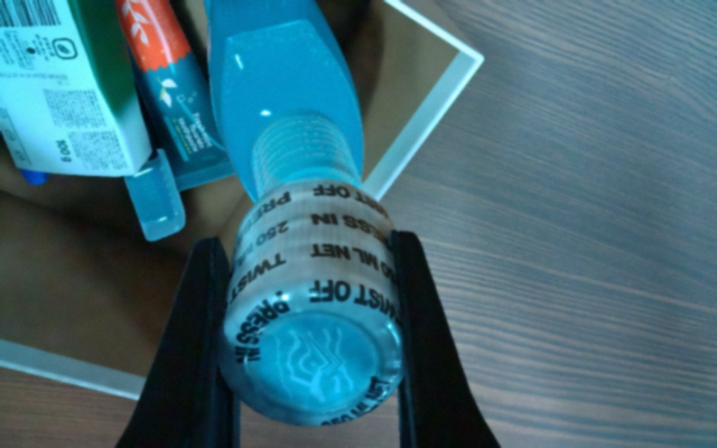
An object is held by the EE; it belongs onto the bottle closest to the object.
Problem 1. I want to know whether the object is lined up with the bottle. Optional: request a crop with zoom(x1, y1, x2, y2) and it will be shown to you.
zoom(30, 18, 460, 448)
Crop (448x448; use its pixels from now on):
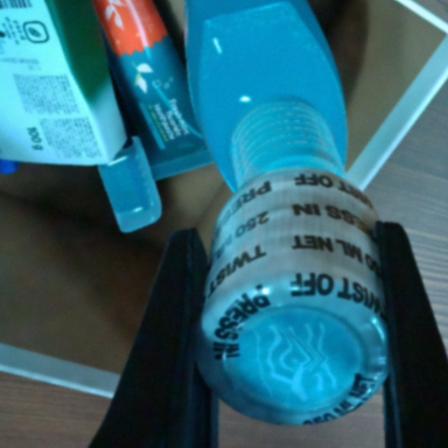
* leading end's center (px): (298, 231)
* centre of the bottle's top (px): (296, 200)
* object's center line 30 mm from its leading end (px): (295, 333)
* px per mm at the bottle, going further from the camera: 3.7
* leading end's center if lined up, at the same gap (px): (310, 249)
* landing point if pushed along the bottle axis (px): (286, 184)
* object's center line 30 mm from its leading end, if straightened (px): (327, 341)

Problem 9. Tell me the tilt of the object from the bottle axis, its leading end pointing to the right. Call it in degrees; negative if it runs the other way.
9

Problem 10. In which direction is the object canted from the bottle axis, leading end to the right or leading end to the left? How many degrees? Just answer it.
right, 9°

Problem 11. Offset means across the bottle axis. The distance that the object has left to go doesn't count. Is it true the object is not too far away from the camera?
Yes

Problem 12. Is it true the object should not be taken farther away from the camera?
No

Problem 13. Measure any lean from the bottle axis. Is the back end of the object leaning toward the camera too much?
Yes

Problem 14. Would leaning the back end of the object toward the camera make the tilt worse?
Yes
